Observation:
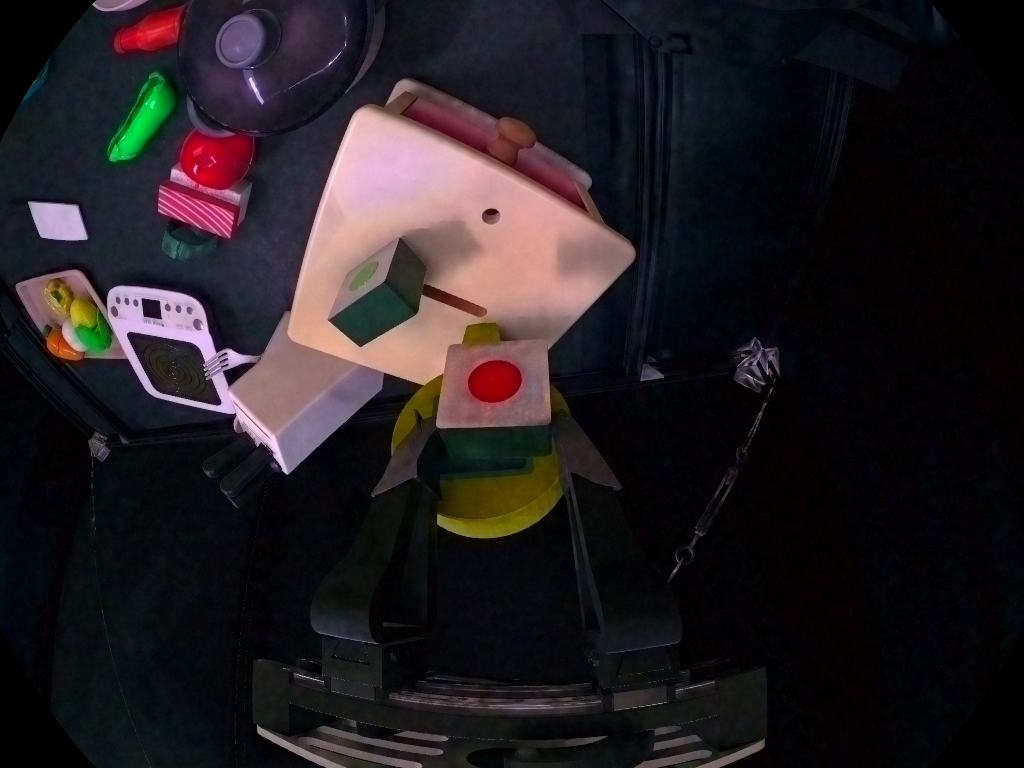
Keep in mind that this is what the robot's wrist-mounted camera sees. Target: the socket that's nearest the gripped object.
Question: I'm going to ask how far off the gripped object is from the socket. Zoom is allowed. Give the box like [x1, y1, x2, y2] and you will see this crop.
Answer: [380, 290, 650, 560]
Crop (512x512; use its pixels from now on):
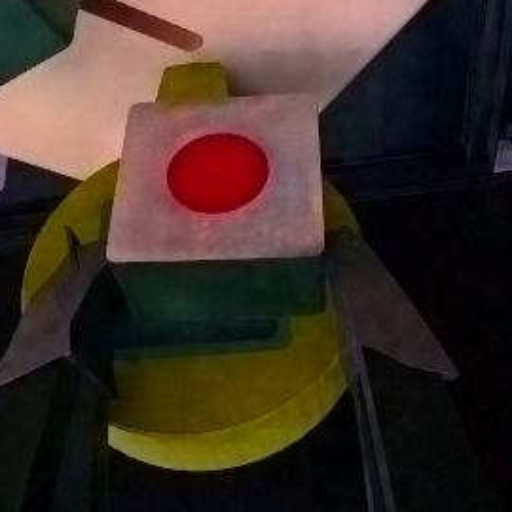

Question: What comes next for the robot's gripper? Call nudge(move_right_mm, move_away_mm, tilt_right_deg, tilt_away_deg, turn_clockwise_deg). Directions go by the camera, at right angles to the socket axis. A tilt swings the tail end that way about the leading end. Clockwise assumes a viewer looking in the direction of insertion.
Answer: nudge(-10.5, 9.6, 0, 0, -3)

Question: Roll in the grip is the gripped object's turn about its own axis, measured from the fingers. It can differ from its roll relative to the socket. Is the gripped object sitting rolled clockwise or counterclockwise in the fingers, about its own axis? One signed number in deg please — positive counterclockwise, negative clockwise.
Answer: -1.8

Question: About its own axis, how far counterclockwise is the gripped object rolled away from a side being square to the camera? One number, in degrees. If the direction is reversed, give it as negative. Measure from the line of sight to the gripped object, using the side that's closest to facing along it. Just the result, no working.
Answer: -11.5

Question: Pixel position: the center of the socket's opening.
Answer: (188, 268)

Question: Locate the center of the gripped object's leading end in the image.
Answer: (230, 237)

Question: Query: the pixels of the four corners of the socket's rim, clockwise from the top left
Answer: (112, 207), (268, 193), (278, 337), (101, 349)

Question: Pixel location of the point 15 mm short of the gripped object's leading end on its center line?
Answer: (221, 193)

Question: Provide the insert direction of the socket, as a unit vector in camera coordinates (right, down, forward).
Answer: [0.10, 0.62, 0.78]

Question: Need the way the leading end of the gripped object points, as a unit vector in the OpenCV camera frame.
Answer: [0.09, 0.62, 0.78]

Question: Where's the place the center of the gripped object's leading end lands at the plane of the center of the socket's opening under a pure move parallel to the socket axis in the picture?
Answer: (242, 291)

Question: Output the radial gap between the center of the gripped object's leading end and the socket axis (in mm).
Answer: 14 mm
